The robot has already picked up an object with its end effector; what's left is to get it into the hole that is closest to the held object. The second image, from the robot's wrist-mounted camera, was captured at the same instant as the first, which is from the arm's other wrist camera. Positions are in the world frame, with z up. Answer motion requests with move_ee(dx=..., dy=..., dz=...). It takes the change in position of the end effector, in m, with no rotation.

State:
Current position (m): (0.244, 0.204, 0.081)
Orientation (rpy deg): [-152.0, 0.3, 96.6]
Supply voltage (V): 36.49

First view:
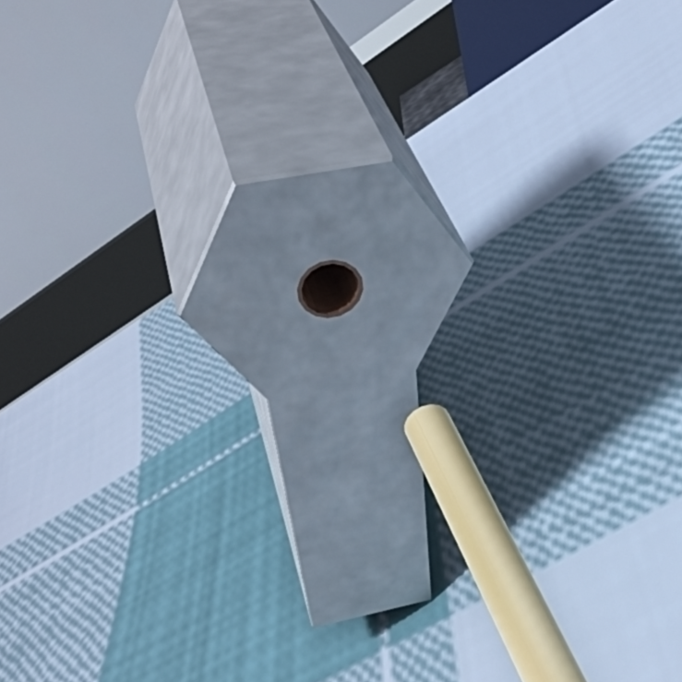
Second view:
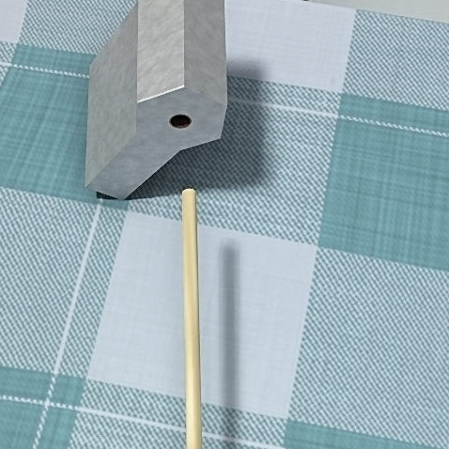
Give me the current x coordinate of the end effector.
0.244
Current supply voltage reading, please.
36.49 V
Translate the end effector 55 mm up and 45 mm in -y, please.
move_ee(dx=0.000, dy=-0.045, dz=0.055)
